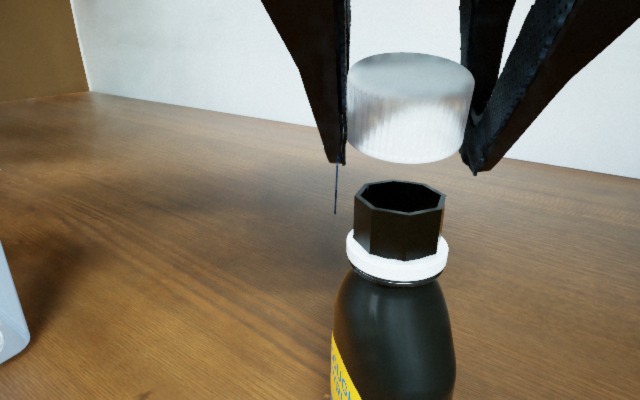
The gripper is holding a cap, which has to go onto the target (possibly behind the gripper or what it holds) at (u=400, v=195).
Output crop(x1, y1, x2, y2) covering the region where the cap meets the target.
crop(290, 0, 540, 250)
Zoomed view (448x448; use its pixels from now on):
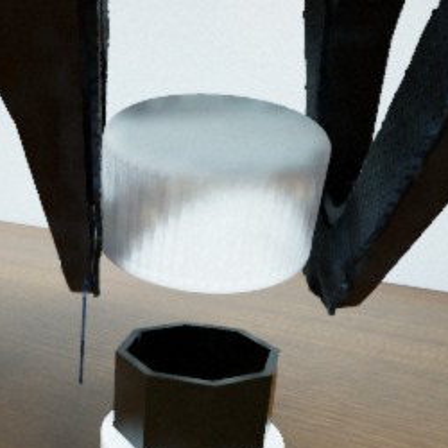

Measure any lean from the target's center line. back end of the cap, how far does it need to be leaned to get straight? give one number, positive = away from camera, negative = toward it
+14.2°

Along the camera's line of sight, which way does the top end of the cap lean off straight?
Toward the camera

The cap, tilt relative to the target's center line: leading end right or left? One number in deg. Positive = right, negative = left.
-2.9

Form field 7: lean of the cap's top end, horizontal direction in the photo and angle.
Right, 2.9°

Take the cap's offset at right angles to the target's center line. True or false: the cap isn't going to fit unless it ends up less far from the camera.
True
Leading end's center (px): (200,237)
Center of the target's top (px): (198,350)
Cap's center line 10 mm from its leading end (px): (209,173)
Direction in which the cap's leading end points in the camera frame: [0.00, 0.79, 0.62]
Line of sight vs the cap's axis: 62.2°
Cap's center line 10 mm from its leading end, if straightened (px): (206,167)
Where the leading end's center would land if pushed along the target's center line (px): (191,346)
